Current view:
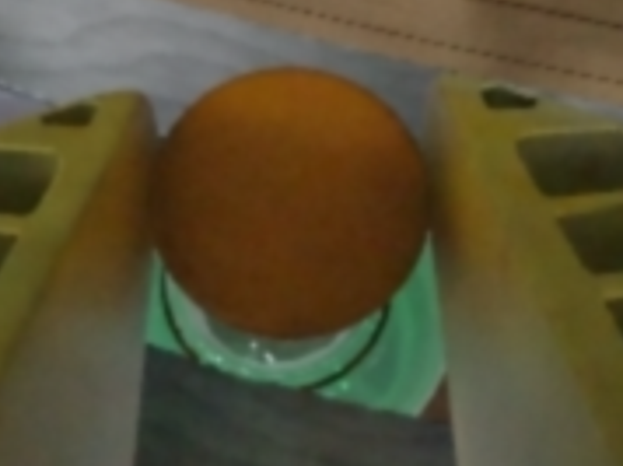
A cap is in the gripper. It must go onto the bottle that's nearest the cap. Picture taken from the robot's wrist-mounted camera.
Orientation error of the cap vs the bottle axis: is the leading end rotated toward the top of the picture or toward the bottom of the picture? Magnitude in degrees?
4 deg up
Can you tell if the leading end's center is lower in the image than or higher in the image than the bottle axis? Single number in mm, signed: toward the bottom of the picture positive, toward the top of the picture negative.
-6.7
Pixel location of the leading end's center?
[290, 214]
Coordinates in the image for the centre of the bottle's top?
[271, 272]
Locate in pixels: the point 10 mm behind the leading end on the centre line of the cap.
[289, 202]
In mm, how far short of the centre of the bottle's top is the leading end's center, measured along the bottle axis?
Unclear when looking along the axis: about 0 to 10 mm. A look from the side would settle it.
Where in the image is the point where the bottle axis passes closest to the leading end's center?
[270, 269]
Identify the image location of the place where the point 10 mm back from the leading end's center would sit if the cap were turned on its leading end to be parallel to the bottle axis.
[288, 196]
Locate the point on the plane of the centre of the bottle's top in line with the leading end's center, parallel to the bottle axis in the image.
[291, 218]
